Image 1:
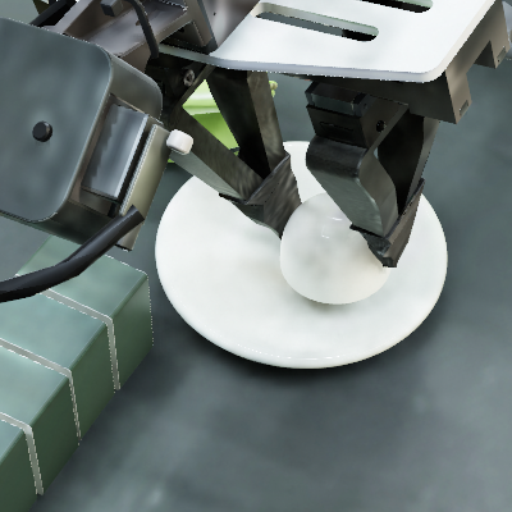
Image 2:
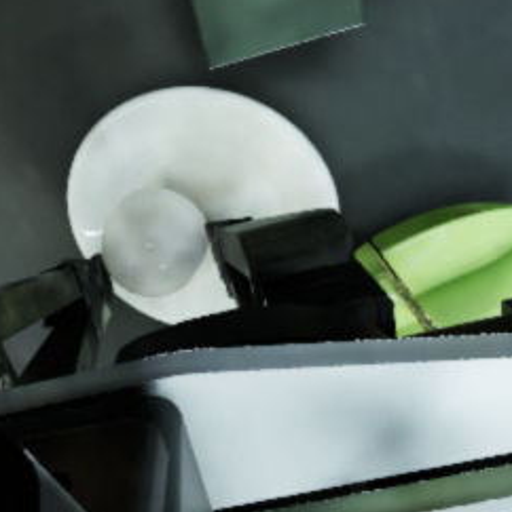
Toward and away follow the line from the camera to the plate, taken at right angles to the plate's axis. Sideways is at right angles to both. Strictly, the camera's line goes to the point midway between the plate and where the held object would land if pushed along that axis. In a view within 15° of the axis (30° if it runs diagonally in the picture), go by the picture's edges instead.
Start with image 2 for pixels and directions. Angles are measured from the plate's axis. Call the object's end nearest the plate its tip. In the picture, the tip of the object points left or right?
left

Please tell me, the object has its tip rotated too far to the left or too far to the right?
Too far to the left.

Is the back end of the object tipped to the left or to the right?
right

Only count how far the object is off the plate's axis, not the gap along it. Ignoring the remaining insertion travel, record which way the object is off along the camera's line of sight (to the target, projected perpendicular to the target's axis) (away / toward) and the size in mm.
Away, 7.5 mm

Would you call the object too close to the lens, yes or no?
No

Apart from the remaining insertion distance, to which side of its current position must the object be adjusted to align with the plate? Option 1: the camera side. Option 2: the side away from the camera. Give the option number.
1

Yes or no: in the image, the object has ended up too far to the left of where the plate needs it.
Yes

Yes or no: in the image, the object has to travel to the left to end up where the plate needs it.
No

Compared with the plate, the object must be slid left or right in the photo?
Right
